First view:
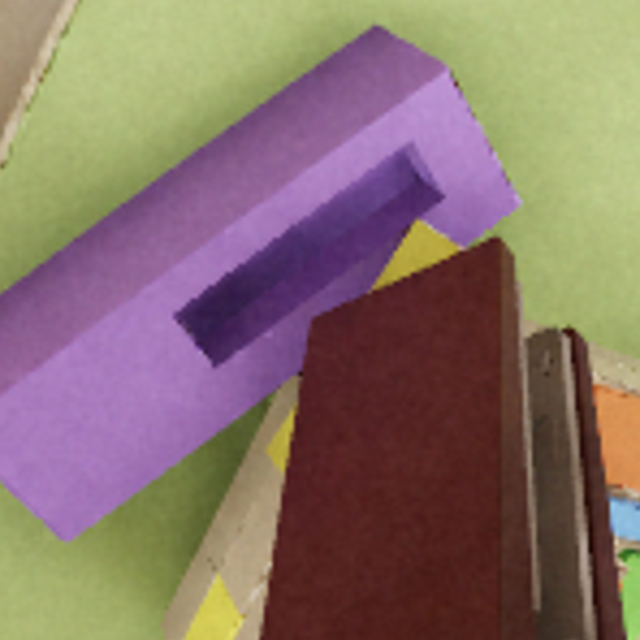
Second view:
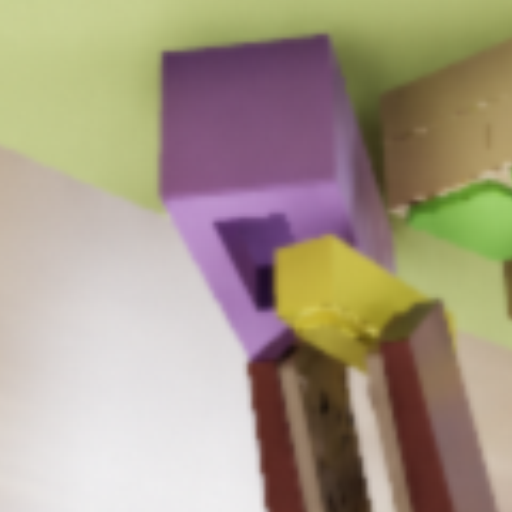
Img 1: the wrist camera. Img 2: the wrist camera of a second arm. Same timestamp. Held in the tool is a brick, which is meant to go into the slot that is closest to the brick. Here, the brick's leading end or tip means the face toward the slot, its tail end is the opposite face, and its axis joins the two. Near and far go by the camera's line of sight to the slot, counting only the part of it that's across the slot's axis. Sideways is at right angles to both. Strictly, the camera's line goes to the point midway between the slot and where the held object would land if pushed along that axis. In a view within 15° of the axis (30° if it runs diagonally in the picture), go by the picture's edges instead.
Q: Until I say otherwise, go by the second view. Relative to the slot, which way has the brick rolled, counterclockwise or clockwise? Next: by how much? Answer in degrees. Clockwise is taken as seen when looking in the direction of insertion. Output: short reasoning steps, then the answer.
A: Across its leading end, its midline runs from x=341, y=291 to x=395, y=276
Matched to the slot, that would run from x=337, y=287 to x=398, y=280
So it's rolled about 22° counterclockwise
Answer: 22° counterclockwise

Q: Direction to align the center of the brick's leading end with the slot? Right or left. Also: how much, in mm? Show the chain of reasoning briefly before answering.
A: Leading end at x=368, y=284, slot at x=269, y=265
Gap along the axis ≈ 3.6 mm
Pushed straight in, it lands at x=366, y=259
Its miss has a component of 97.1 px right
Scale that way ≈ 7.92 px/mm
Offset = 97.1 / 7.92 = 12.3 mm
Answer: 12.3 mm left

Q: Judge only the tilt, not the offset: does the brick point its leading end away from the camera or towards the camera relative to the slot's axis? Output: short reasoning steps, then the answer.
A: If it were straight, the brick would be seen about 68° from end-on
It's seen about 65° from end-on
Its tail end leans 68 - 65 = 3° towards the camera, so its leading end points away from the camera
Answer: Away
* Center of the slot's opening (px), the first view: x=312, y=255
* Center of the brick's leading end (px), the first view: x=365, y=349
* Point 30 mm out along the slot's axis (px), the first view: x=428, y=383
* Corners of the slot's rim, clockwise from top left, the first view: x=171, y=315, x=411, y=139, x=445, y=197, x=214, y=369
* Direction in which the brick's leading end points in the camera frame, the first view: [-0.51, -0.28, 0.81]
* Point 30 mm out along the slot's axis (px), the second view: x=273, y=479
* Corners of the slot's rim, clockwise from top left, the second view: x=211, y=220, x=283, y=214, x=322, y=304, x=257, y=311
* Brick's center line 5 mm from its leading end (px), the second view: x=369, y=318
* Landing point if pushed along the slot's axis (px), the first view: x=353, y=336

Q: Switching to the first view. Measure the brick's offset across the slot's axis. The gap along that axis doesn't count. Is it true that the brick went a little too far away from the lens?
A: Yes

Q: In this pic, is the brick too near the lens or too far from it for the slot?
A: Too far

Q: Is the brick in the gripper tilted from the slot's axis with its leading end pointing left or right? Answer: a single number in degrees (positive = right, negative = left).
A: -3
